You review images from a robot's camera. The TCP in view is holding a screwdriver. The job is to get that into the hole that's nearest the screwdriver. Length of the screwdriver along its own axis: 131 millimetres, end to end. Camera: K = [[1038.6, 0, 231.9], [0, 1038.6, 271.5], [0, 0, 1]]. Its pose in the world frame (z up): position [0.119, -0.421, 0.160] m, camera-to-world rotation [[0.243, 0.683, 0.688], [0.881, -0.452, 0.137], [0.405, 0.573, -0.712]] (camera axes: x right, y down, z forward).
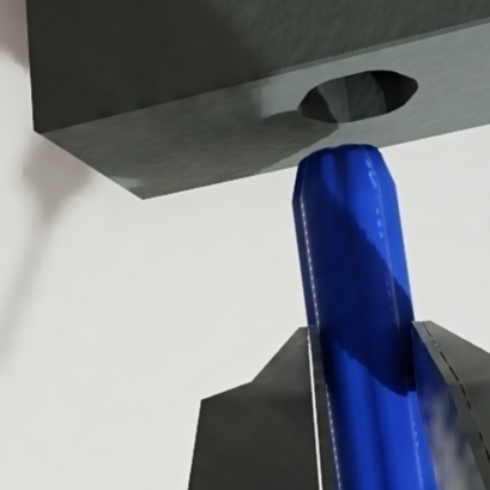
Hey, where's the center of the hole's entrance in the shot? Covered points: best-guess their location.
(357,98)
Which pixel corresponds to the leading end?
(337,149)
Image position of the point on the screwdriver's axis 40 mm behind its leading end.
(378,446)
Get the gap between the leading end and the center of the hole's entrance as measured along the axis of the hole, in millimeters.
5.7 mm
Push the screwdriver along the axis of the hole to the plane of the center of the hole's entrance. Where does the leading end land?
(332,109)
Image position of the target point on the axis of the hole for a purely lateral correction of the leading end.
(363,138)
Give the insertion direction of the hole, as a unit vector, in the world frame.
[-0.51, 0.38, -0.77]
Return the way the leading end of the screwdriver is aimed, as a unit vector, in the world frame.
[-0.66, 0.34, -0.66]
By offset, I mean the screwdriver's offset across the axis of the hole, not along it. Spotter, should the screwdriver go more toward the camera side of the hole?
Yes
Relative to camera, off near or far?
Far
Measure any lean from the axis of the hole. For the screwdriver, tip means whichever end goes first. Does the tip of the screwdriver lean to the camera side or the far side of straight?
It leans to the camera side, by 11°.
